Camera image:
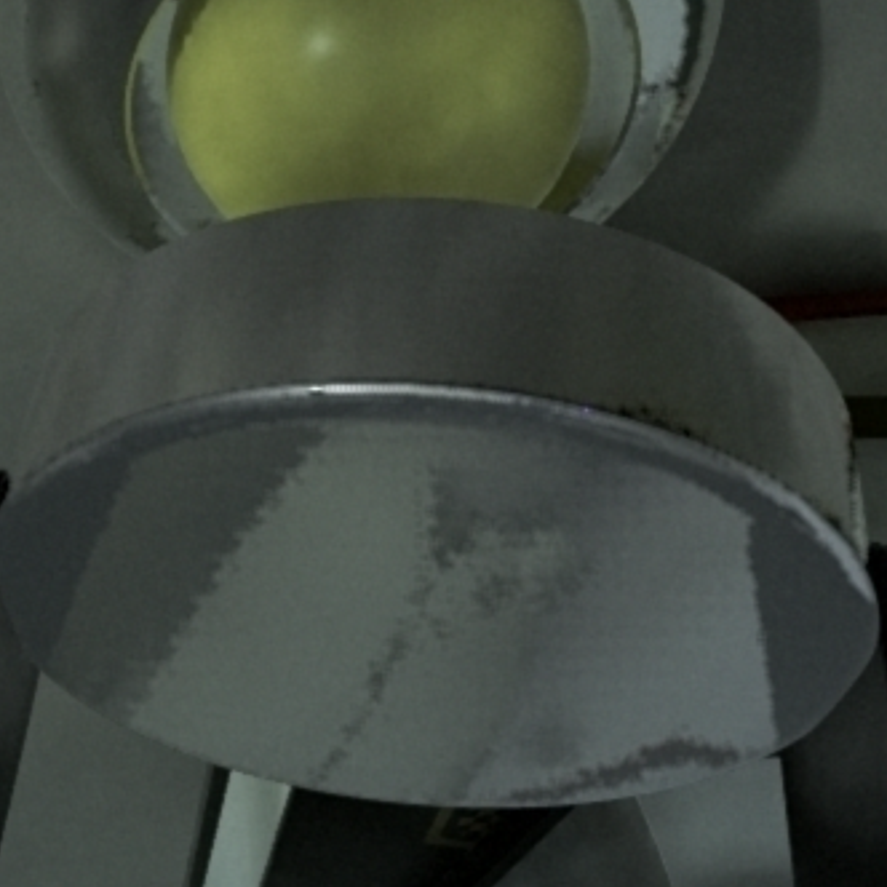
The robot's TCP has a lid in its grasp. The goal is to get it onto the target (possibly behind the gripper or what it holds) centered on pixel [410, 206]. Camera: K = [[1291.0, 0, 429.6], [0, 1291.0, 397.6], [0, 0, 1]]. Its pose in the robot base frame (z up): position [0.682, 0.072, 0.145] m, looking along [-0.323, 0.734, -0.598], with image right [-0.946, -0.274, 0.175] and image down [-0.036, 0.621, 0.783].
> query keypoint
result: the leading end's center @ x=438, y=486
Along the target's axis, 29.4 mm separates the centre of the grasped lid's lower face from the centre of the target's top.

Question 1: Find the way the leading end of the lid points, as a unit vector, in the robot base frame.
[-0.24, -0.07, -0.97]
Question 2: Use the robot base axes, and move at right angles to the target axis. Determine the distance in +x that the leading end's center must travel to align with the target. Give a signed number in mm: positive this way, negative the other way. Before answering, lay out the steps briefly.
Move right ≈ 3.0 mm, along [-0.91, -0.41, 0.00]
Move away from the camera ≈ -1.6 mm, along [-0.41, 0.91, 0.00]
x: 3.0 × -0.91 + -1.6 × -0.41 = -2.1 mm
So: -2.1
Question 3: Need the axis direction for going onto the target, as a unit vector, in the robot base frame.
[0.00, 0.00, -1.00]
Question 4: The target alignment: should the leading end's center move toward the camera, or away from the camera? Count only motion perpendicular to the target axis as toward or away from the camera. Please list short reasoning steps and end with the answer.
Leading end at x=438, y=486, target at x=410, y=206
Gap along the axis ≈ 29.4 mm
Pushed straight on, it lands at x=382, y=225
Its miss has a component of 12.2 px away from the camera
Scale that way ≈ 7.69 px/mm
Offset = 12.2 / 7.69 = 1.6 mm
So: toward
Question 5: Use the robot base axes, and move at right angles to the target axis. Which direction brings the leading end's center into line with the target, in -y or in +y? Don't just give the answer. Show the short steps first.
Move right ≈ 3.0 mm, along [-0.91, -0.41, 0.00]
Move away from the camera ≈ -1.6 mm, along [-0.41, 0.91, 0.00]
y: 3.0 × -0.41 + -1.6 × 0.91 = -2.7 mm
So: -y
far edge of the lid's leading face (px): x=480, y=662
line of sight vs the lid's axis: 57°
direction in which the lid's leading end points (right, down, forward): [0.07, -0.80, 0.60]
